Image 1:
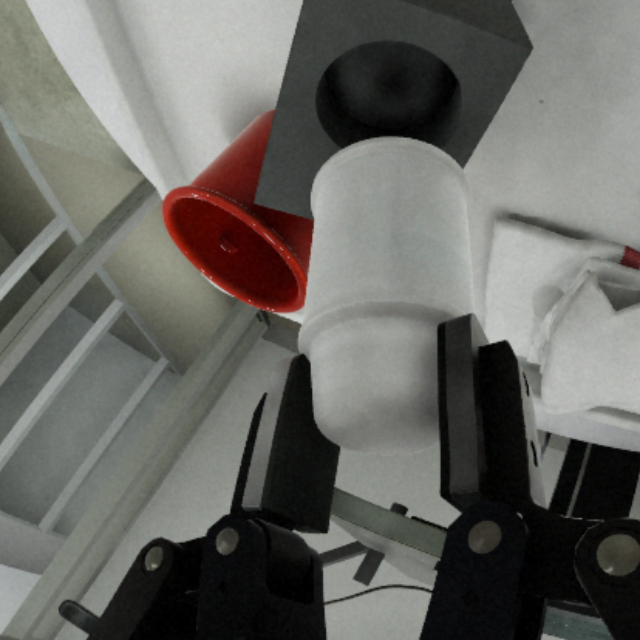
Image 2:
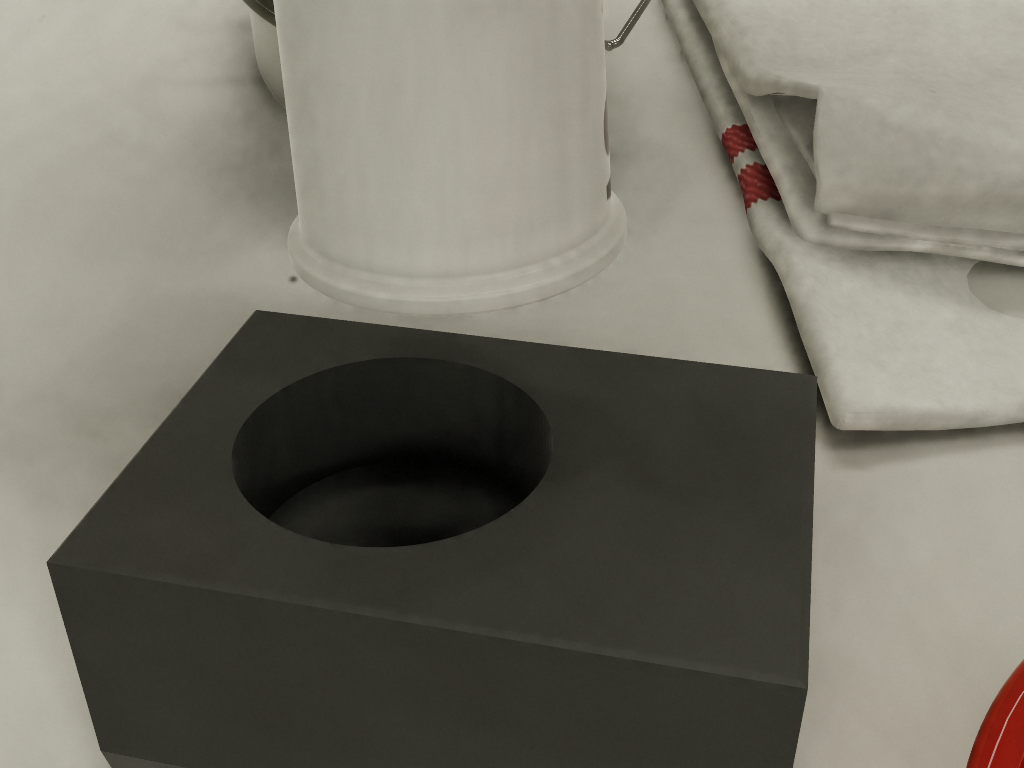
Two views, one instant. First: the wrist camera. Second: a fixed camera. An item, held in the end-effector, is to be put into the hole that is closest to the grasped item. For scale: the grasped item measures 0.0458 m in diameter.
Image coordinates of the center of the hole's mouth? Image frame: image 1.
[389, 107]
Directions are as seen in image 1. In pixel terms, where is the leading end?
[391, 202]
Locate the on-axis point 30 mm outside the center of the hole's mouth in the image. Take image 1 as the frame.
[385, 168]
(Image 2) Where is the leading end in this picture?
[458, 237]
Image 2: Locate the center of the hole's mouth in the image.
[393, 441]
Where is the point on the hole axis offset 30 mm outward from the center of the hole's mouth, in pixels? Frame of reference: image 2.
[380, 262]
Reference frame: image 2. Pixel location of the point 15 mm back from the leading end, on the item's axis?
[449, 132]
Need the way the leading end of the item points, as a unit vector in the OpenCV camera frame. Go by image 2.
[0.05, 0.85, 0.53]
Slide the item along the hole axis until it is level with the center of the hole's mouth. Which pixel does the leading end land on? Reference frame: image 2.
[464, 429]
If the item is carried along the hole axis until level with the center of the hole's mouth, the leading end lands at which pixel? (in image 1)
[394, 134]
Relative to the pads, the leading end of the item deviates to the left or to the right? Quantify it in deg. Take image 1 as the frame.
0°
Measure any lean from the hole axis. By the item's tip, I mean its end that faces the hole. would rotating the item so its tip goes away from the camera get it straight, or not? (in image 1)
no
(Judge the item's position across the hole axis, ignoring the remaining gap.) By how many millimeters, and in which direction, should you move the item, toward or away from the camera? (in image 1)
11 mm toward the camera
